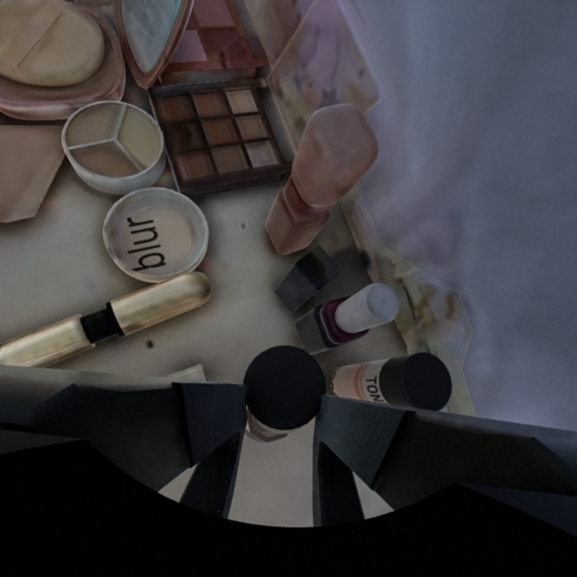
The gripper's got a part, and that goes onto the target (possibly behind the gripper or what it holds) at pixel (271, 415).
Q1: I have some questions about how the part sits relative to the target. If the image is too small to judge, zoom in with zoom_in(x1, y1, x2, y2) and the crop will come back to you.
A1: zoom_in(240, 320, 380, 460)
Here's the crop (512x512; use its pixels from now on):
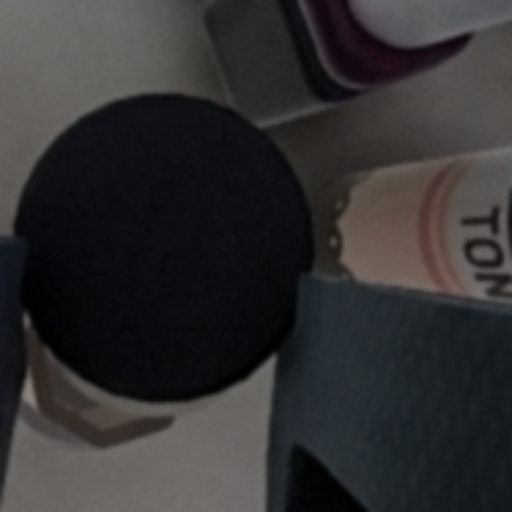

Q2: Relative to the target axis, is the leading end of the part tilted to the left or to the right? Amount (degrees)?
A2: right, 12°

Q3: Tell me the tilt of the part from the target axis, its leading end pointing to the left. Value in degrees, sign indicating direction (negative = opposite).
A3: -12

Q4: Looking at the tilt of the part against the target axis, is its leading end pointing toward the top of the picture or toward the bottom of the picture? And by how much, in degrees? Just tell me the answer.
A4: down, 9°

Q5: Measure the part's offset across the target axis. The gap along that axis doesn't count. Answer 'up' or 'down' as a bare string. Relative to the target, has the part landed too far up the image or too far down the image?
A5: up

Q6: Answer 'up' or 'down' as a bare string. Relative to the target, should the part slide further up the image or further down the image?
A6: down

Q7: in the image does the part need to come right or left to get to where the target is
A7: left

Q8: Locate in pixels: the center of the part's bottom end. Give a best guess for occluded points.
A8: (157, 276)

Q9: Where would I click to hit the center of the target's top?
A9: (114, 349)

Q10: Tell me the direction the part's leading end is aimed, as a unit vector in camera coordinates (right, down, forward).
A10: [-0.04, 0.43, 0.90]

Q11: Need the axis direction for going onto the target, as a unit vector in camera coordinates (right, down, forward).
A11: [-0.25, 0.27, 0.93]

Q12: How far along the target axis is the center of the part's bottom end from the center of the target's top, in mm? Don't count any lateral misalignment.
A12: Unclear when looking along the axis: about 2 to 14 mm. A look from the side would help.

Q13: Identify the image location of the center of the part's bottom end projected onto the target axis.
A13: (141, 358)

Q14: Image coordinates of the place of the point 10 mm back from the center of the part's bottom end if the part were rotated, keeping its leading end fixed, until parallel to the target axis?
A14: (191, 278)

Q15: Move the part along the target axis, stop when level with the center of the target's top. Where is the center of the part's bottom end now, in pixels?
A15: (129, 275)
